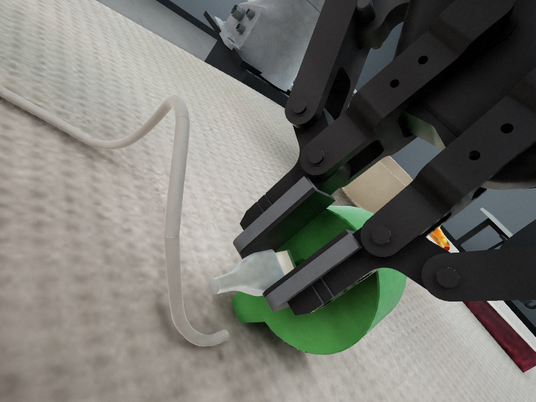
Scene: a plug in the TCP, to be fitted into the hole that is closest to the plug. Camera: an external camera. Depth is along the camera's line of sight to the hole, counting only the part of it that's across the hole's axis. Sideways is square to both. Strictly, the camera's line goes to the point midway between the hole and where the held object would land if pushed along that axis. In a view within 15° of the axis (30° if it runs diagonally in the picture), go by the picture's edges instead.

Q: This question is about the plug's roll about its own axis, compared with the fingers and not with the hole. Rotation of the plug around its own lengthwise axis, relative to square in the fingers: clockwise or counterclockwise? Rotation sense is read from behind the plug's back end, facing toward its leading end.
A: Clockwise
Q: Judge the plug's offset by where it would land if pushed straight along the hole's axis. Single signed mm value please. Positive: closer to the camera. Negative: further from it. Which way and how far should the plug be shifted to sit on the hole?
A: 2.5
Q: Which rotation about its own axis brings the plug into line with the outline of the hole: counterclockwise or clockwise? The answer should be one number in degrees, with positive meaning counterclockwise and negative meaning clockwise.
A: 1
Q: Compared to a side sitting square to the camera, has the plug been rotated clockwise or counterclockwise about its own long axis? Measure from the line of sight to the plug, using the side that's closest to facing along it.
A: Counterclockwise
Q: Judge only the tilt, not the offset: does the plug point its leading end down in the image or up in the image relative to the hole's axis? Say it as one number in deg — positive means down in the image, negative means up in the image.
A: -1
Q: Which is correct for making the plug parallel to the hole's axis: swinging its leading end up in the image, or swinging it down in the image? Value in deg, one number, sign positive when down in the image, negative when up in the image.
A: 1
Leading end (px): (292, 264)
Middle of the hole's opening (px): (304, 278)
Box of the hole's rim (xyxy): [291, 258, 318, 298]
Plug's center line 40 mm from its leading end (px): (223, 283)
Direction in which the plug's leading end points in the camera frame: [0.60, 0.00, 0.80]
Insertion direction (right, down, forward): [0.59, 0.02, 0.81]
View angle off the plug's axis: 34°
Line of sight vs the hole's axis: 31°
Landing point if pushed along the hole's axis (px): (294, 263)
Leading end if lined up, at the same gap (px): (302, 279)
